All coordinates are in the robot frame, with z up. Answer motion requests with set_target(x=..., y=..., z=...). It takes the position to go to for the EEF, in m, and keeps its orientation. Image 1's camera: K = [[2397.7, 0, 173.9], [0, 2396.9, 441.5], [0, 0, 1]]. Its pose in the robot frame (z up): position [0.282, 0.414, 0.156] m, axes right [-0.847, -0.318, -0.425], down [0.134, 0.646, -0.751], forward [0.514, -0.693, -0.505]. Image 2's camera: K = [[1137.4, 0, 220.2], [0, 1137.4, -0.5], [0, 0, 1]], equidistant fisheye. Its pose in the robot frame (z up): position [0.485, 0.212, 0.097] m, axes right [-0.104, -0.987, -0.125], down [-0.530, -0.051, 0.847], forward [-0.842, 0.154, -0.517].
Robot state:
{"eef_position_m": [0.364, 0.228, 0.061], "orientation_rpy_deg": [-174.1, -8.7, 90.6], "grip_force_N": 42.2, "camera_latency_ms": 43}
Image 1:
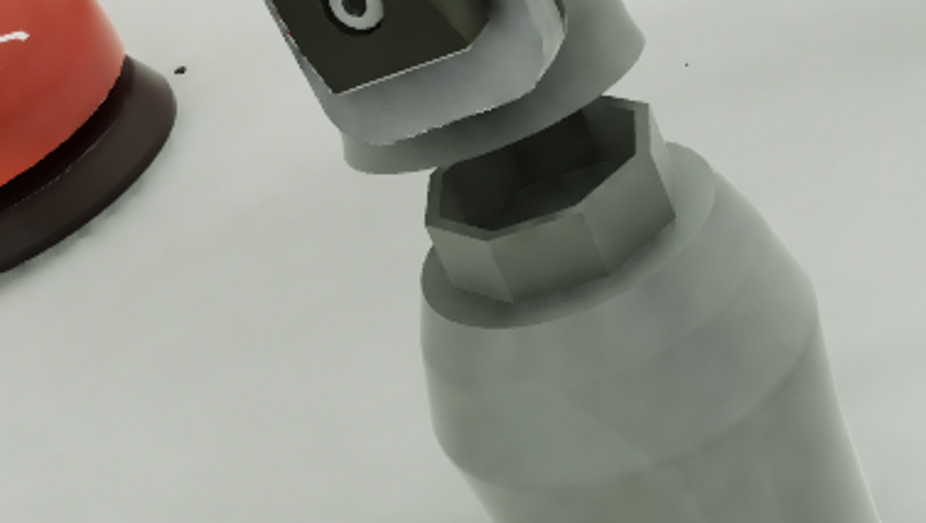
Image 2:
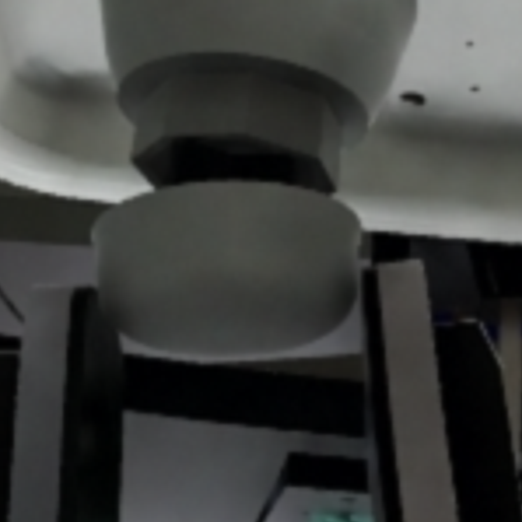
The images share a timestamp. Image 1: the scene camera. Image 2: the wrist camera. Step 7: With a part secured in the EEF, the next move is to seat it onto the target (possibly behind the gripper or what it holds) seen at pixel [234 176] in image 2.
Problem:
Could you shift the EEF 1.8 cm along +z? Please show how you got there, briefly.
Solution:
Now at [0.364, 0.228, 0.061]
Move by [0.000, 0.000, 0.018]
x: 0.364 + 0.000 = 0.364
y: 0.228 + 0.000 = 0.228
z: 0.061 + 0.018 = 0.079
So: set_target(x=0.364, y=0.228, z=0.079)

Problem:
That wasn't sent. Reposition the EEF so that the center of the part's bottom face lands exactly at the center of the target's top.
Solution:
set_target(x=0.362, y=0.228, z=0.053)
